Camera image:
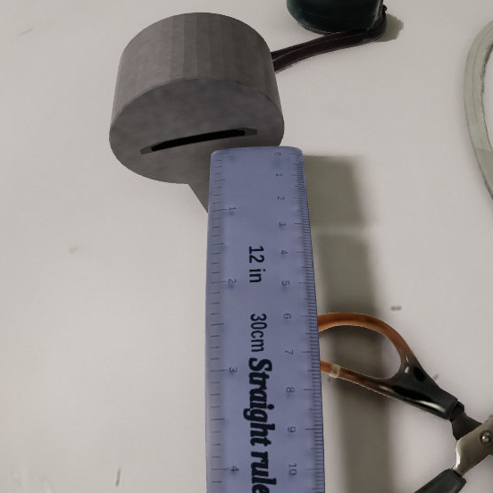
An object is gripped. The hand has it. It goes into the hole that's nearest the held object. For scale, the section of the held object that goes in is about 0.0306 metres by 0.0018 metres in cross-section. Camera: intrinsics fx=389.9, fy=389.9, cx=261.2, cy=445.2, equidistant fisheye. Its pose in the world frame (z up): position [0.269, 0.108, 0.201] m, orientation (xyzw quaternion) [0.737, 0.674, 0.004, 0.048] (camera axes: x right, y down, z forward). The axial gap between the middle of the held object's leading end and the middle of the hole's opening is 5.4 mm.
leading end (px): [256, 147]
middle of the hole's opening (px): [196, 138]
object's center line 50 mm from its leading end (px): [259, 267]
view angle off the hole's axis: 48°
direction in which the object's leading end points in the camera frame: [-0.03, -1.00, 0.04]
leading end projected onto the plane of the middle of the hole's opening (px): [254, 136]
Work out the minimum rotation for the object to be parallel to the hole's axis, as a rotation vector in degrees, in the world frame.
[0, 7, 3]
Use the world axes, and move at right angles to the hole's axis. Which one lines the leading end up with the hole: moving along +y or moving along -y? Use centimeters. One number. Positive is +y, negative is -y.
-1.94
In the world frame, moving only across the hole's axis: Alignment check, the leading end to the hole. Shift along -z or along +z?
+z
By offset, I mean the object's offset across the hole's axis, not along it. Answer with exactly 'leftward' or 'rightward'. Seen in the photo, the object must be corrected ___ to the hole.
leftward
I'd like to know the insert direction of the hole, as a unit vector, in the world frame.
[-1.00, 0.00, 0.00]
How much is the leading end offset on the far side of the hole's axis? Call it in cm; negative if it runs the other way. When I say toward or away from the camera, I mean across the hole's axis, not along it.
+0.17
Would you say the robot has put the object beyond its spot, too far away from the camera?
Yes
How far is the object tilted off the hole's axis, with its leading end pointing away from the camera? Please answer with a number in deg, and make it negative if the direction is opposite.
+6
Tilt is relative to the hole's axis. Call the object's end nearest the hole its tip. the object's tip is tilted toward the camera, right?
no
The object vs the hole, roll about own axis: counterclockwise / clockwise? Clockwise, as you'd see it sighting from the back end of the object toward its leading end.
clockwise
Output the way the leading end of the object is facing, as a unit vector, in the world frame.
[-0.99, 0.06, -0.12]
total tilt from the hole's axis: 8°
